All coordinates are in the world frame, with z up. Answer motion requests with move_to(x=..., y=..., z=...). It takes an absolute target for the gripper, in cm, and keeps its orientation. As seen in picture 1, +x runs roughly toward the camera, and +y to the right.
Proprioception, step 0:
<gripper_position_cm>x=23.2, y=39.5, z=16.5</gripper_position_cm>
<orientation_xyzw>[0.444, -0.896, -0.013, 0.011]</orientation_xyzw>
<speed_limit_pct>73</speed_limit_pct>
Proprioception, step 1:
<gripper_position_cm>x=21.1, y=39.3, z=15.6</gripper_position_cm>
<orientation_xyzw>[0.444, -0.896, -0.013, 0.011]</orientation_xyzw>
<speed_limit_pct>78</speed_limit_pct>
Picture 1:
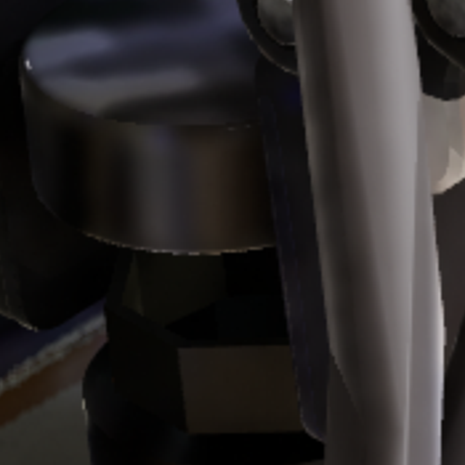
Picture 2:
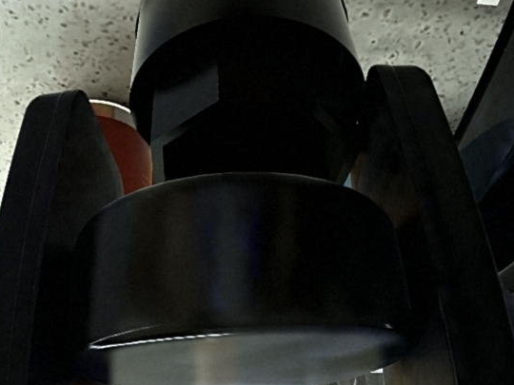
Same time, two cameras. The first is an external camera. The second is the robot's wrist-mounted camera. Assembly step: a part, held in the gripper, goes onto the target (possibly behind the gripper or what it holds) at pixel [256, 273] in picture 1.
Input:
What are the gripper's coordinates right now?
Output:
x=21.1, y=39.3, z=15.6
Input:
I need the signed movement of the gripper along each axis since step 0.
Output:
x=-2.1, y=-0.2, z=-0.9
